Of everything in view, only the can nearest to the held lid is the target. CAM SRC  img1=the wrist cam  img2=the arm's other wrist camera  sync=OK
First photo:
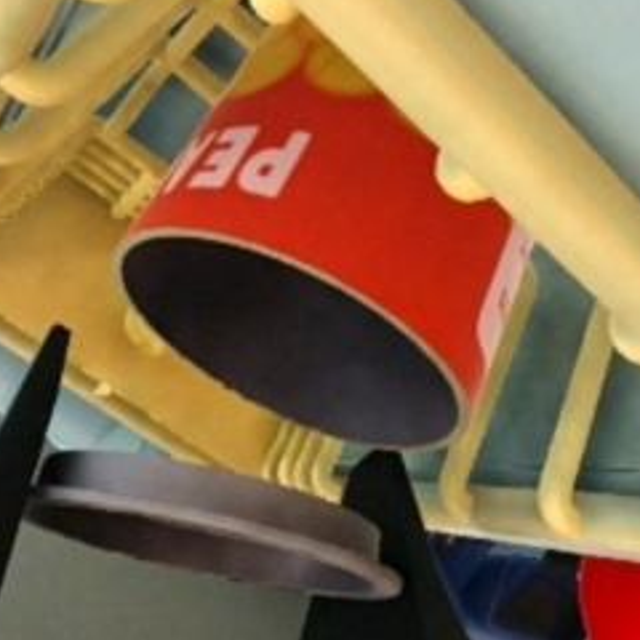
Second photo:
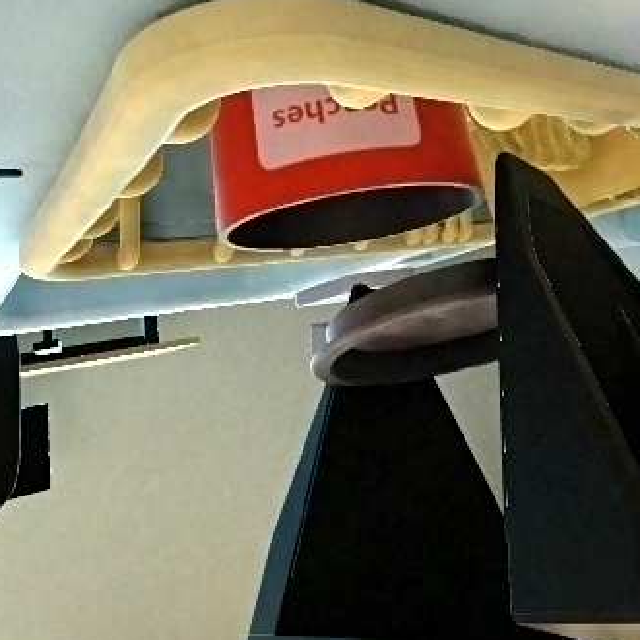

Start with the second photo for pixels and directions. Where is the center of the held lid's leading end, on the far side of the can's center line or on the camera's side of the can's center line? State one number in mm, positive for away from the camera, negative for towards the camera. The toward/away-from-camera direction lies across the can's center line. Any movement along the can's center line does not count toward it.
3
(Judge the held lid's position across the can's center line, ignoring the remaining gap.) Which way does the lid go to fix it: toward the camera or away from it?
Toward the camera, 3 mm.
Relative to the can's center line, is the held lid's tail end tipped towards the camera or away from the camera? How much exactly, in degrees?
towards, 15°
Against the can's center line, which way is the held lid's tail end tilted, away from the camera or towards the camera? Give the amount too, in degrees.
towards, 15°
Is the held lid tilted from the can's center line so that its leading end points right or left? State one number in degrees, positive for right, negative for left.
-3
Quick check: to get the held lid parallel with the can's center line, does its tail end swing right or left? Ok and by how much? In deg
left, 3°
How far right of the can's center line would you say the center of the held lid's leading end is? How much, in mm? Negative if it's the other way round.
18
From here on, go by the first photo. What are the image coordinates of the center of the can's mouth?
(281, 351)
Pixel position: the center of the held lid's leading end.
(211, 503)
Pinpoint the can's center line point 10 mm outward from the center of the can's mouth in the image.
(253, 404)
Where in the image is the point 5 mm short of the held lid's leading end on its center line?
(204, 533)
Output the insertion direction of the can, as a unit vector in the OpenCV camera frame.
[0.45, -0.80, 0.40]
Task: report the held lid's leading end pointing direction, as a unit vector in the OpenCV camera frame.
[0.20, -0.88, 0.42]
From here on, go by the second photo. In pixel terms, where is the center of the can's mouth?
(355, 220)
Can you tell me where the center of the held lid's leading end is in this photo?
(449, 308)
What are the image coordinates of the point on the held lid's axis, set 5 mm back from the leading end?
(455, 329)
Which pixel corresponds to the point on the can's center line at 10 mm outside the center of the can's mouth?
(362, 262)
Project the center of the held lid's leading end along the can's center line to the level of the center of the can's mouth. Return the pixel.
(429, 209)
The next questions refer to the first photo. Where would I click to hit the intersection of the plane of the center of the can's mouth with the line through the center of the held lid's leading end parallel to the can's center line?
(271, 387)
